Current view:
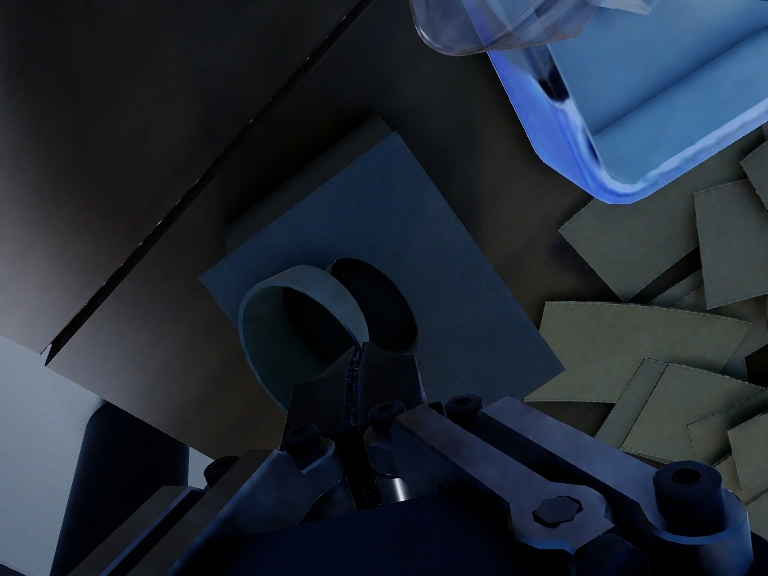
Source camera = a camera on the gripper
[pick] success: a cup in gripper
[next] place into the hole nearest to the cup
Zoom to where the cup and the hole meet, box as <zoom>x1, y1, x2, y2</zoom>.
<zoom>170, 140, 480, 450</zoom>
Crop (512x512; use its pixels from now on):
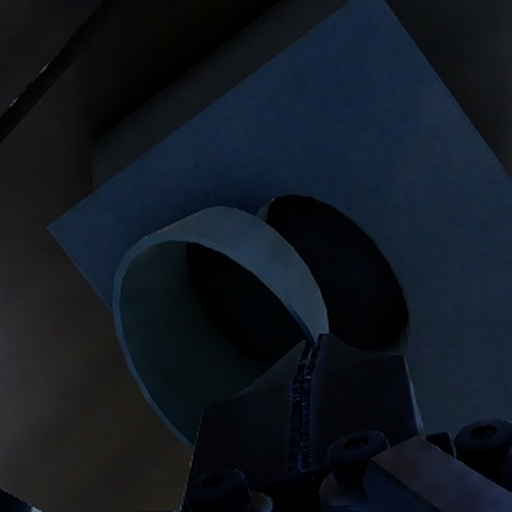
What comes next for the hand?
Tilt the cup's back end 3° toward the top of the picture, pivoting on its leading end. Move the cup 13 mm to the right and 2 mm toward the bottom of the picture. Then slide it straight in.
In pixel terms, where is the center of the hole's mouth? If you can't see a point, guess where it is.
(329, 290)
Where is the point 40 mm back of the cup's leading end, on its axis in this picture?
(231, 350)
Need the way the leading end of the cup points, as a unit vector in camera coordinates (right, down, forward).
[0.02, -0.20, 0.98]
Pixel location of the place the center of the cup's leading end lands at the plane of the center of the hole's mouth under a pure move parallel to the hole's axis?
(262, 281)
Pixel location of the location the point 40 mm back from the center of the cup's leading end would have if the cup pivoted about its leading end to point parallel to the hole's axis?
(224, 336)
